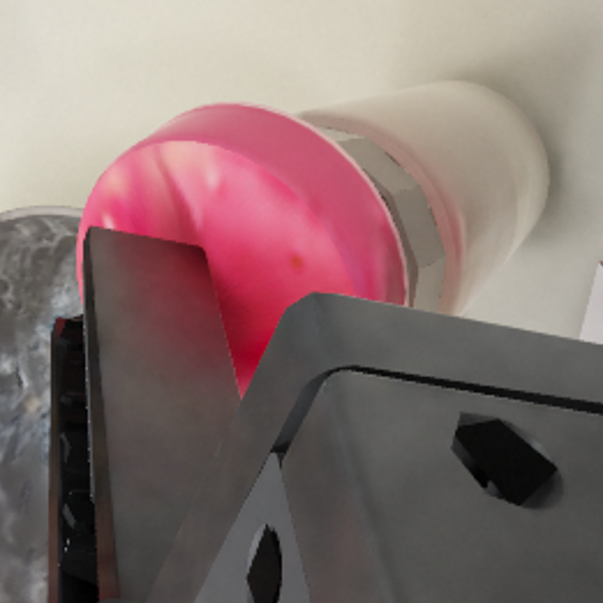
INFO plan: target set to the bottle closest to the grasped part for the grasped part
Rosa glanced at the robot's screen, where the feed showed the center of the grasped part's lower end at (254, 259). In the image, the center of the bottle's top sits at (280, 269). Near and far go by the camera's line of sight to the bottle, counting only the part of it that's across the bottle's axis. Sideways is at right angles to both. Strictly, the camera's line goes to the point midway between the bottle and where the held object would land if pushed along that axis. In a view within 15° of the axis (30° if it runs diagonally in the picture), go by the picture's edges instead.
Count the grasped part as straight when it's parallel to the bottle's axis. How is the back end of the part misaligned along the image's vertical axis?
Tilted down
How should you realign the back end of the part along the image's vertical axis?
Tilt it up
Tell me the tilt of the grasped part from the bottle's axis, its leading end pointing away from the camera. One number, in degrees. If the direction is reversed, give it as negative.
-9
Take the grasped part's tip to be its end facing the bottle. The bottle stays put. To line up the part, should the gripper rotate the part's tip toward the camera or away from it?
Rotate the tip 9° away from the camera.
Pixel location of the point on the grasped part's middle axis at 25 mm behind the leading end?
(180, 311)
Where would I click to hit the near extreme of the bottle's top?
(406, 224)
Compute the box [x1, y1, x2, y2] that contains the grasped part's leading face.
[123, 101, 409, 413]
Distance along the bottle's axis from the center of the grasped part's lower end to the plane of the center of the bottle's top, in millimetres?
9.3 mm
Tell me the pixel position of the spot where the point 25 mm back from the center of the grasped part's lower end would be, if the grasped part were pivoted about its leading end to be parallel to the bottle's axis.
(188, 281)
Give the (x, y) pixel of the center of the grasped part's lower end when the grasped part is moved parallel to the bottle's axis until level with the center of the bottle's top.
(275, 252)
